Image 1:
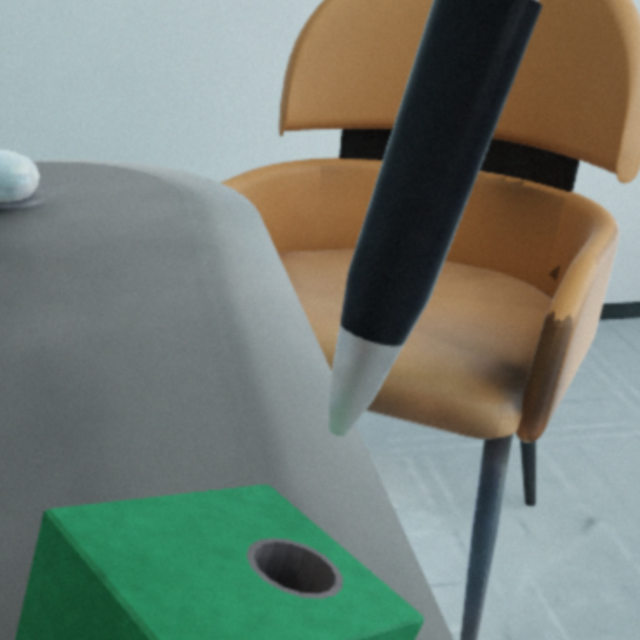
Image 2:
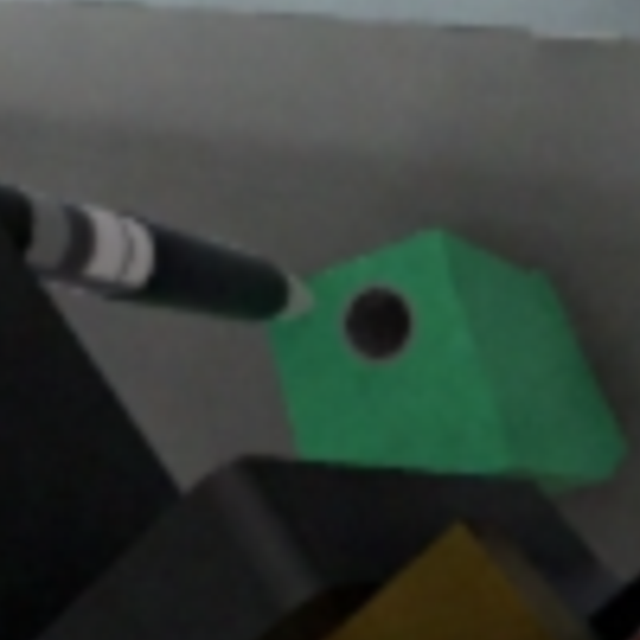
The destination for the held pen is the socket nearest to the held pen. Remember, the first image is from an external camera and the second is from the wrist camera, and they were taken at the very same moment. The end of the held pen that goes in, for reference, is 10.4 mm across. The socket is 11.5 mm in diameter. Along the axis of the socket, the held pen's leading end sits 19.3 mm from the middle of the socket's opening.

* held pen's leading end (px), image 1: [337, 432]
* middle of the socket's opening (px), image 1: [295, 567]
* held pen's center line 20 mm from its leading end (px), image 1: [388, 285]
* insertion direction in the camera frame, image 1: [-0.28, 0.86, 0.42]
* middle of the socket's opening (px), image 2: [377, 323]
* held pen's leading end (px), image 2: [308, 302]
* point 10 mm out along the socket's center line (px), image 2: [352, 315]
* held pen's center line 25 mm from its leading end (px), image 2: [229, 283]
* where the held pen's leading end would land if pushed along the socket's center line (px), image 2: [360, 318]
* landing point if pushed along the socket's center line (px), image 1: [291, 553]
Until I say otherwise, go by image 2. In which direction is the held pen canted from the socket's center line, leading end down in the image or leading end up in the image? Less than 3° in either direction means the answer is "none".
none
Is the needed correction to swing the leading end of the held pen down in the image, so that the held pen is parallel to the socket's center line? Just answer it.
yes
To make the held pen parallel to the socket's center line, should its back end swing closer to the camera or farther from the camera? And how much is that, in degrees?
1° farther
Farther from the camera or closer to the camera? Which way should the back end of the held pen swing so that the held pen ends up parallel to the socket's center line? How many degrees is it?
1° farther
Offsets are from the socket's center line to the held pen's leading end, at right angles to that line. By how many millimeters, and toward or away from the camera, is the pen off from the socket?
3.3 mm away from the camera.
